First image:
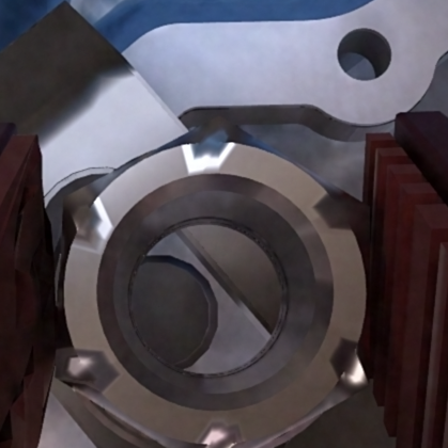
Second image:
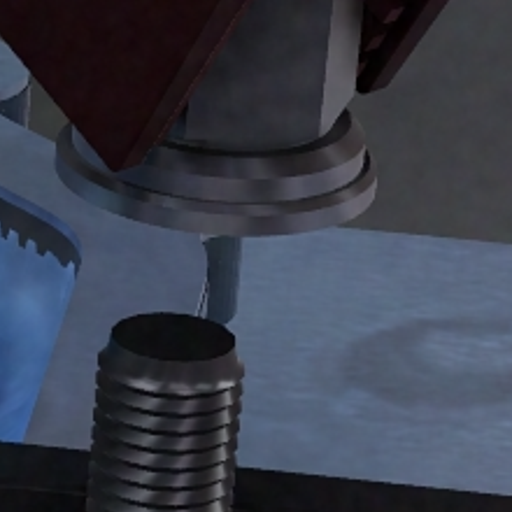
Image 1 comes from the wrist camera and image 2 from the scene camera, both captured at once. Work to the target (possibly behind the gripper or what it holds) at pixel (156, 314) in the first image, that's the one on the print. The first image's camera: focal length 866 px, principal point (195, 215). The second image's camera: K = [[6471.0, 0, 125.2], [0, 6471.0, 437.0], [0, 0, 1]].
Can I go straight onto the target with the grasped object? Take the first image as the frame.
No. Move the grasped object 5.7 mm to the left and 1.5 mm toward the bottom of the picture. Then slide it straight on.
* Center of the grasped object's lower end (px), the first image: (206, 298)
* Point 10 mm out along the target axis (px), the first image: (153, 314)
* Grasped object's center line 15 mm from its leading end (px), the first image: (211, 294)
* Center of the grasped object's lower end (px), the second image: (215, 175)
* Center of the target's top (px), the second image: (173, 336)
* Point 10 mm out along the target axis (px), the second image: (181, 244)
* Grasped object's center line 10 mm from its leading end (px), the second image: (224, 81)
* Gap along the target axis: 15.5 mm
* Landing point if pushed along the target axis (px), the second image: (202, 319)
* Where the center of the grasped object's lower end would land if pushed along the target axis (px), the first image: (204, 301)
